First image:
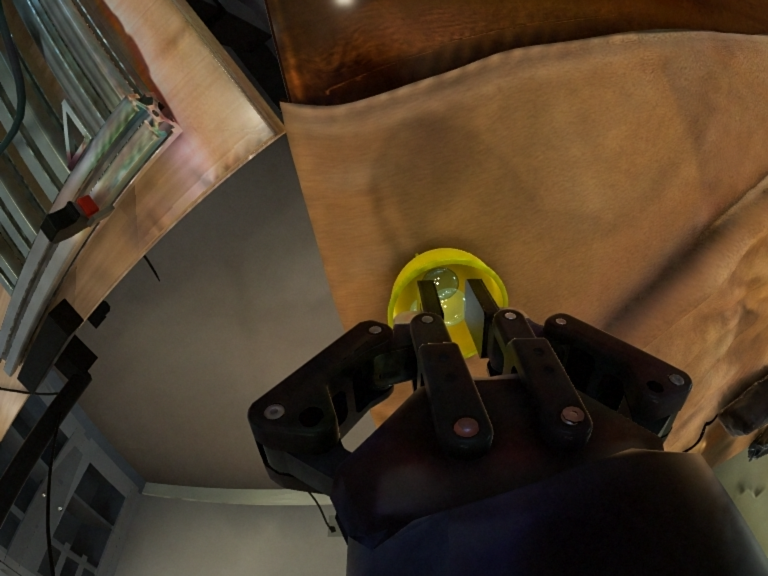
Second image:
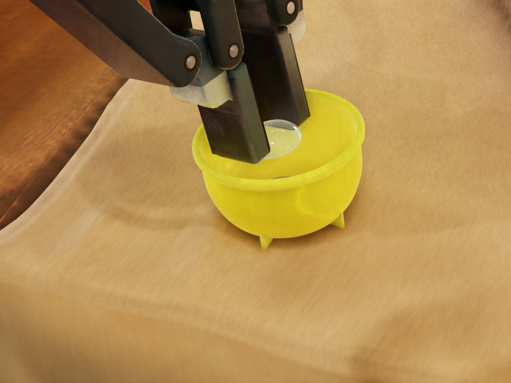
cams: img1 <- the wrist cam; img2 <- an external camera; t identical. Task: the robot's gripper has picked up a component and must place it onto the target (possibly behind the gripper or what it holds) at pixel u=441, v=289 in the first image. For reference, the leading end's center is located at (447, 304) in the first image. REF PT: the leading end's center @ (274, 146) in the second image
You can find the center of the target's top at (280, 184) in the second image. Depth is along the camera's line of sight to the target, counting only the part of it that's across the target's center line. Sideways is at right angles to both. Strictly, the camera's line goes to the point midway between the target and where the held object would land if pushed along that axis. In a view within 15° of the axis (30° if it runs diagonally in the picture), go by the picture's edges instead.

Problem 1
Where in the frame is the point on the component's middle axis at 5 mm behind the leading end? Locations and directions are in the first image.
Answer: (449, 309)
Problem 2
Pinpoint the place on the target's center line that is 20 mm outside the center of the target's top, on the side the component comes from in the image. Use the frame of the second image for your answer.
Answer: (272, 137)
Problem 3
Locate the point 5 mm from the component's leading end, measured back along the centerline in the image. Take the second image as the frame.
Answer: (271, 134)
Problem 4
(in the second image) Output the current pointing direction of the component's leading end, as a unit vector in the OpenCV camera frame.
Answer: [0.20, 0.82, 0.54]
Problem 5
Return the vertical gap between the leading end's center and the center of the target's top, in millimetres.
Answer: 15.9 mm
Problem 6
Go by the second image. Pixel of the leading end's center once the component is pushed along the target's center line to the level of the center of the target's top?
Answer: (280, 183)
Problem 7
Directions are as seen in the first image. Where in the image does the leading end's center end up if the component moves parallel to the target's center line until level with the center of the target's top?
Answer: (442, 289)
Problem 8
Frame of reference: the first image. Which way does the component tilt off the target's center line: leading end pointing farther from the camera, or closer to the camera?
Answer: Farther
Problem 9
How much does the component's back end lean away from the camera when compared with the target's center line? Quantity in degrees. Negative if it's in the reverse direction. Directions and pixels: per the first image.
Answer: -3
